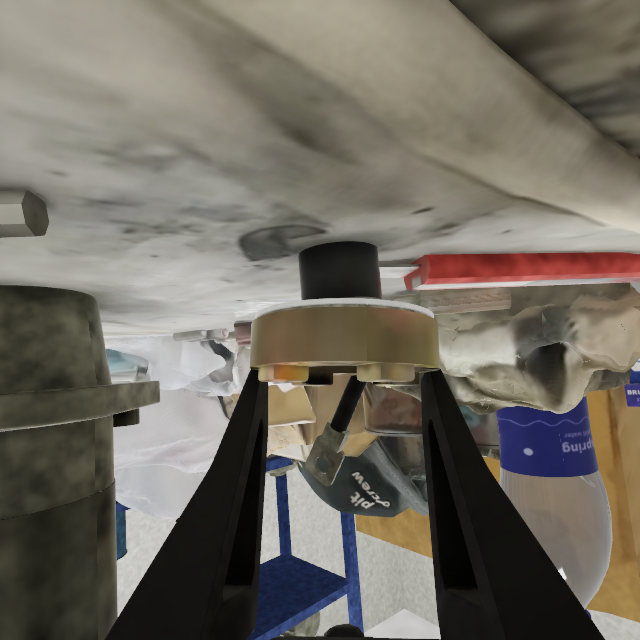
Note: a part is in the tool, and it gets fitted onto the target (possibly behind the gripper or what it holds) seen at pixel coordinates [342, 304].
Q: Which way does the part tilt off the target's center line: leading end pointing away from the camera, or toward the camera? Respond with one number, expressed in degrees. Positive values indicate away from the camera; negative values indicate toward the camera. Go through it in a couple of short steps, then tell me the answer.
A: If it were straight, the part would be seen about 84° from end-on
It's seen about 79° from end-on
Its back end leans 84 - 79 = 5° toward the camera, so its leading end points away from the camera
So: 5
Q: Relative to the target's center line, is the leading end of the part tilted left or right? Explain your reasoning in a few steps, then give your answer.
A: Leading end at (343, 319)
50 mm back along its center line: (343, 497)
If it were straight, that would be at (358, 493)
The difference has a component of 14.6 px left
At about 3.58 px/mm, that's 14.6 / 3.58 = 4.1 mm
Its back end leans asin(4.1 / 50) = 5° that way, so its leading end points right
So: Right
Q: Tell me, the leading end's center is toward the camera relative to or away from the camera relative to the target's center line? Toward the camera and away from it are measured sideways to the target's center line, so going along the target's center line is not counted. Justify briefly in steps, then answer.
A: Leading end at (343, 319), target at (342, 304)
Gap along the axis ≈ 6.0 mm
Pushed straight on, it lands at (341, 299)
Its miss has a component of 4.8 px toward the camera
Scale that way ≈ 0.49 px/mm
Offset = 4.8 / 0.49 = 9.8 mm
So: Toward
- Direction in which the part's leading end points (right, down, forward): [0.01, -0.98, 0.19]
